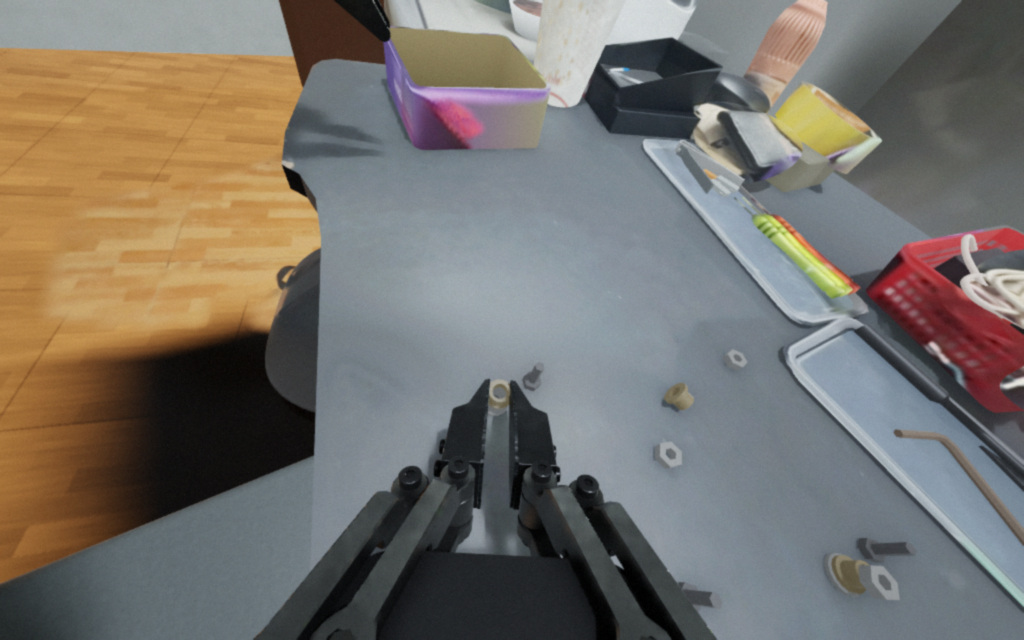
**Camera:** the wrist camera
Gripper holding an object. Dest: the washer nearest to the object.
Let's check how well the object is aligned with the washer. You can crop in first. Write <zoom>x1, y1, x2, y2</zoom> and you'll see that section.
<zoom>450, 360, 550, 460</zoom>
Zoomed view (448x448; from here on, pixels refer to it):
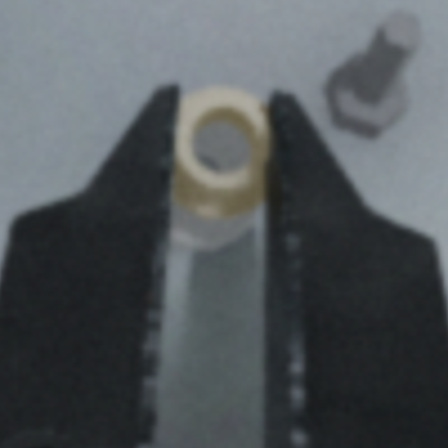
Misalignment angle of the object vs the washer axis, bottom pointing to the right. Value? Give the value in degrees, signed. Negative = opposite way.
1
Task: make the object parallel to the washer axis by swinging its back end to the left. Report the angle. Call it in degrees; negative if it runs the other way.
-1
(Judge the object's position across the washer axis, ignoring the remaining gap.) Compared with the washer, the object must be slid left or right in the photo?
Left
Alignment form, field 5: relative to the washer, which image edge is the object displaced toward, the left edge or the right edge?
Right edge
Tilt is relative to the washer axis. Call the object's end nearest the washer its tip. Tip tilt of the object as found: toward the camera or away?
As found, the tip is tilted 16° away from the camera.
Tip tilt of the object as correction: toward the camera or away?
As correction, the tip should be tilted 16° toward the camera.
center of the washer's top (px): (196, 175)
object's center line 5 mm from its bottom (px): (221, 146)
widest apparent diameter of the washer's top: 142 px
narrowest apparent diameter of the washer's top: 132 px
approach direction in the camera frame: [-0.19, 0.58, 0.80]
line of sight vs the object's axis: 9 degrees
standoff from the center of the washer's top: 7.0 mm
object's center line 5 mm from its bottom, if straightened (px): (227, 134)
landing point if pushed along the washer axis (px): (210, 178)
